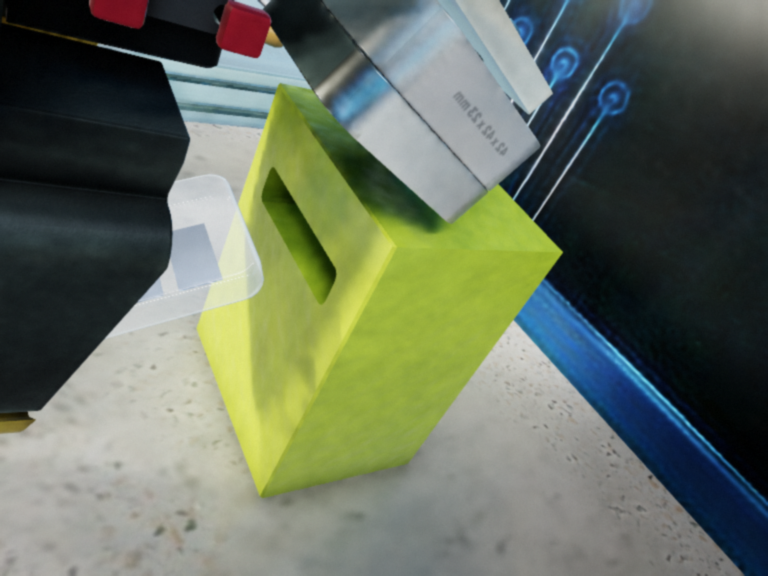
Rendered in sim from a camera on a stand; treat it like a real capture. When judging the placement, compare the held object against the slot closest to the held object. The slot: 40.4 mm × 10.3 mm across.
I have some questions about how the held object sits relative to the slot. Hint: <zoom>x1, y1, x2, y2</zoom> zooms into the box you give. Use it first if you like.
<zoom>160, 100, 420, 360</zoom>
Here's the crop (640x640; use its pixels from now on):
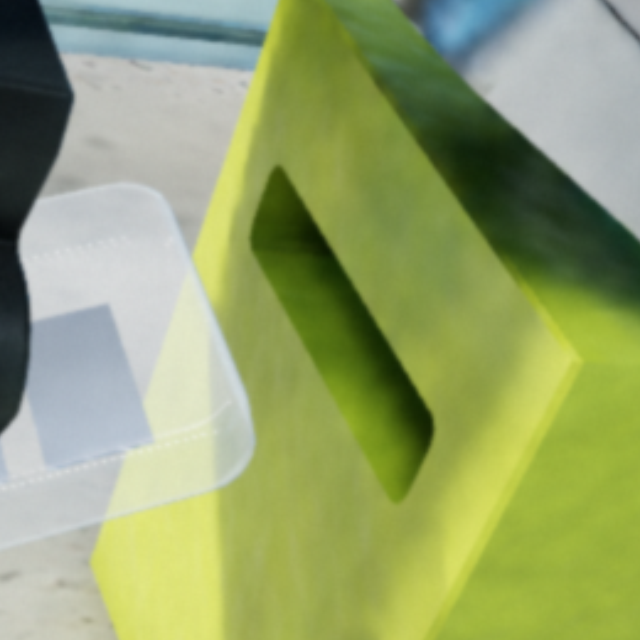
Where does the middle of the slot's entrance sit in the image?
(333, 324)
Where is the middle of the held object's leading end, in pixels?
(211, 313)
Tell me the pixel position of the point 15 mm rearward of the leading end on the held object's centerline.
(41, 355)
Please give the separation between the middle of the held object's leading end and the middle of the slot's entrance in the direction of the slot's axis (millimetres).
12 mm
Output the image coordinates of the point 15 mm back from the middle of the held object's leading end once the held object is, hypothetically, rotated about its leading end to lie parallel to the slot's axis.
(43, 305)
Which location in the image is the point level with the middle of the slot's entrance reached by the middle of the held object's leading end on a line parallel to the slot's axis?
(332, 319)
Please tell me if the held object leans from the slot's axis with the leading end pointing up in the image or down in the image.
Up
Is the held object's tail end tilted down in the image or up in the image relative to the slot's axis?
Down
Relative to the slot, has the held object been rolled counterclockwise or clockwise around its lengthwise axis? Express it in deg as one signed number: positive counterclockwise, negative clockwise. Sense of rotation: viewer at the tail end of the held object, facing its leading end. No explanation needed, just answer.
1
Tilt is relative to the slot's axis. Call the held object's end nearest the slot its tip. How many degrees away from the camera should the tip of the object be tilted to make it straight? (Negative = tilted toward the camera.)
18°
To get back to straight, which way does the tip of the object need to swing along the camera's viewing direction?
Away from the camera
